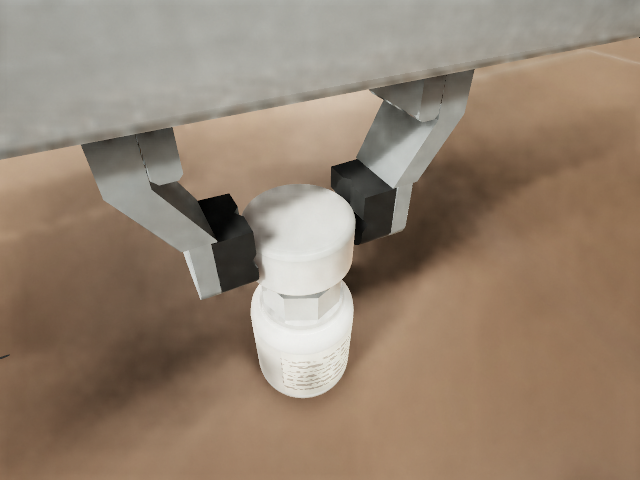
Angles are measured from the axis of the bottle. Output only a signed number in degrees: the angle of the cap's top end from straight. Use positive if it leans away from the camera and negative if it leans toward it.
2
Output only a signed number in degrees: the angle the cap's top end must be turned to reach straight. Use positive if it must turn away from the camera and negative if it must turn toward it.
-2
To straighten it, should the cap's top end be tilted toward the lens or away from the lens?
Toward the lens, 2 degrees.
